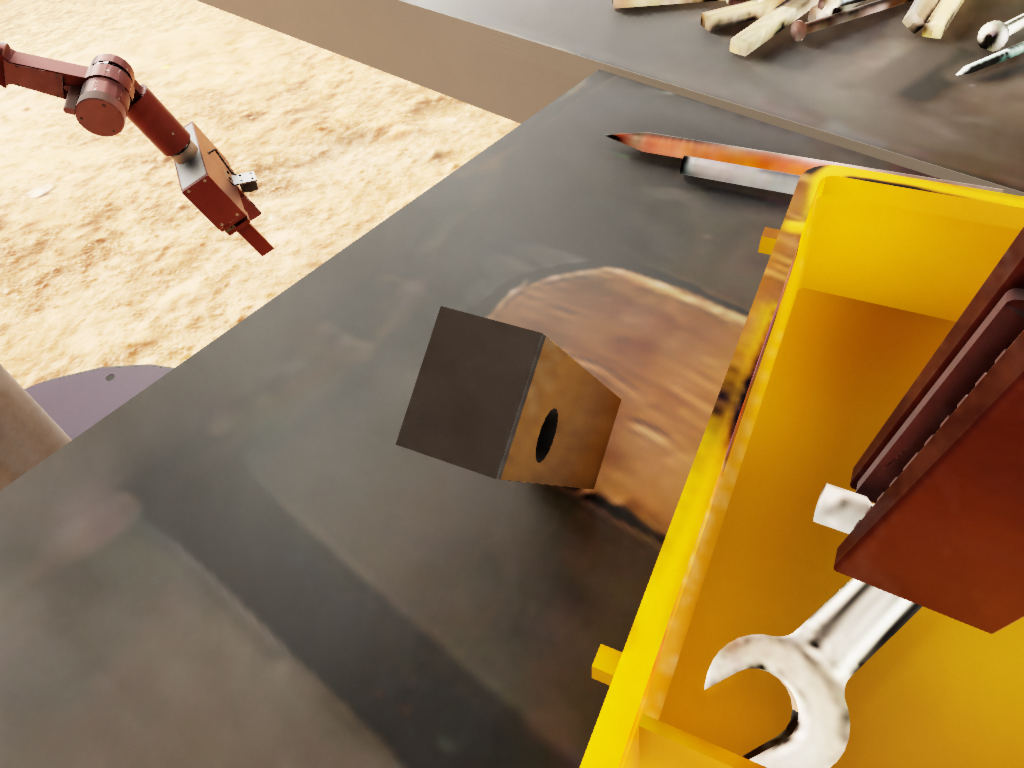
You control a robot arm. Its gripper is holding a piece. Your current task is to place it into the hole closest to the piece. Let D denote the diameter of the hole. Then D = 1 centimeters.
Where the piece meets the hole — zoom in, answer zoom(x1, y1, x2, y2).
zoom(360, 170, 900, 710)
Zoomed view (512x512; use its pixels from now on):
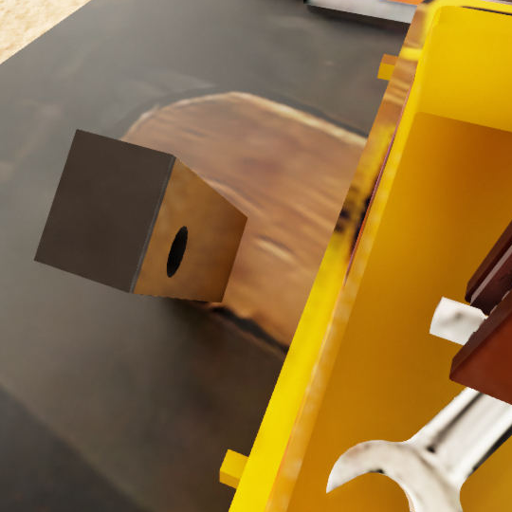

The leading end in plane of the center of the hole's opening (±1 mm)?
no

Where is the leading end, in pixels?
(434, 314)

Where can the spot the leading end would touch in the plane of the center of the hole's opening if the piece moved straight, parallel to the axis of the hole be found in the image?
(176, 235)

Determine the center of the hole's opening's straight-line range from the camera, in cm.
13.3 cm

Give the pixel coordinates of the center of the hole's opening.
(177, 251)

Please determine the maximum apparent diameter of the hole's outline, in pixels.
54 px

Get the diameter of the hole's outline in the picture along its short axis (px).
14 px

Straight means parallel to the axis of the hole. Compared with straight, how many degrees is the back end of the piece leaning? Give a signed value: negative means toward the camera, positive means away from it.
+2.8°

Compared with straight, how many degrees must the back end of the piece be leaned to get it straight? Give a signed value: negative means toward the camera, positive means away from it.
-2.8°

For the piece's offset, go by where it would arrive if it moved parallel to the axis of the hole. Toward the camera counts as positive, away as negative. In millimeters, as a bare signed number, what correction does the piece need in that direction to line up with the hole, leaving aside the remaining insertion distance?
-4

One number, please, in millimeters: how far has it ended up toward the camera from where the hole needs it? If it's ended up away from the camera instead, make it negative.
+4 mm

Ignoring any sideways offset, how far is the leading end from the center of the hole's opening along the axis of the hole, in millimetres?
45 mm

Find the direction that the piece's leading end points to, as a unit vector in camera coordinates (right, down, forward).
[-0.91, -0.31, 0.28]

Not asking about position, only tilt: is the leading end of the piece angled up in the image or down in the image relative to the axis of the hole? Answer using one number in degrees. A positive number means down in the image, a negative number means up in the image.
-1.9
